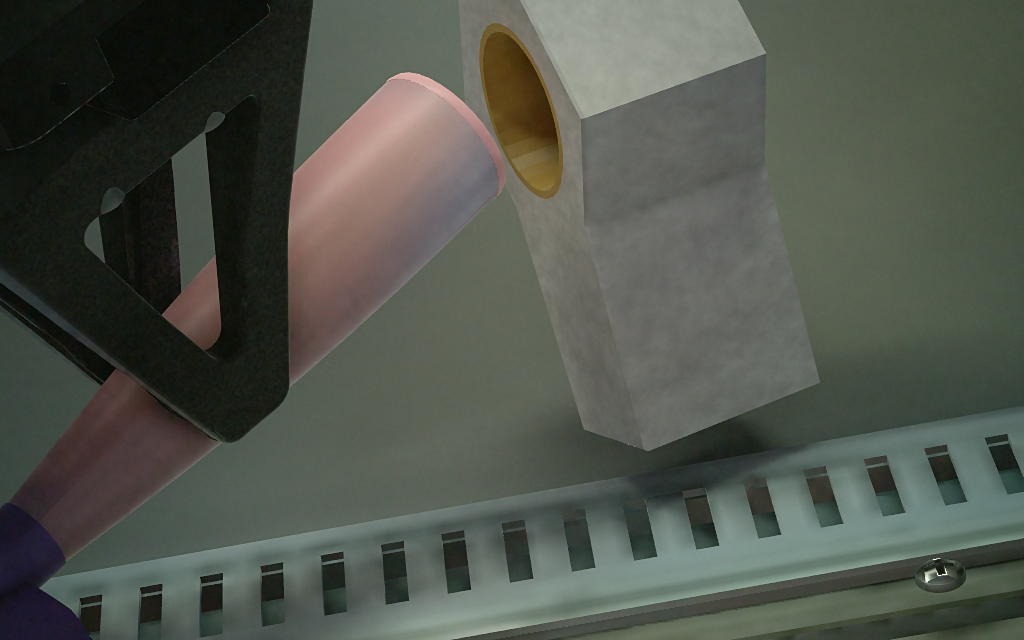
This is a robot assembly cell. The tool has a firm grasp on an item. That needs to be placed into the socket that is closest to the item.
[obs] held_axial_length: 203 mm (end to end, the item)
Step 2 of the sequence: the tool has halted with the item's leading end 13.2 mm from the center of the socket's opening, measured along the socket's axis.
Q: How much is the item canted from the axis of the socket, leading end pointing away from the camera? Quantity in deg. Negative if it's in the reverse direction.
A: 10

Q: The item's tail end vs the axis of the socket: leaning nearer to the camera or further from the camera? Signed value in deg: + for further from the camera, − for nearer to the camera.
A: -10

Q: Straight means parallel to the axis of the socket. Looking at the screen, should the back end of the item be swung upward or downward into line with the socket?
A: upward

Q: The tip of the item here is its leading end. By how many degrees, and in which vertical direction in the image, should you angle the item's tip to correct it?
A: 19° down

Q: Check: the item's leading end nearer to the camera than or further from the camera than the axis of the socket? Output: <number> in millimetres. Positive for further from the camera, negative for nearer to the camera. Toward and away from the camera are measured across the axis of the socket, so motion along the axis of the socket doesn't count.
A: 0.0

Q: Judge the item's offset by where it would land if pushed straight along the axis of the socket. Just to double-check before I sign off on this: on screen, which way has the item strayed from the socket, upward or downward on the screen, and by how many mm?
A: Upward, 0.6 mm

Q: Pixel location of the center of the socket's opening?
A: [520, 111]

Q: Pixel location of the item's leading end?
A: [452, 131]

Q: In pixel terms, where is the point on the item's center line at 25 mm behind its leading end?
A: [355, 217]

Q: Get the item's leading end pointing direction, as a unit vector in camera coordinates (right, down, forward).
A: [0.65, -0.61, 0.44]

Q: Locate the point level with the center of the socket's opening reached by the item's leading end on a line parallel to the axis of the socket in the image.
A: [519, 108]
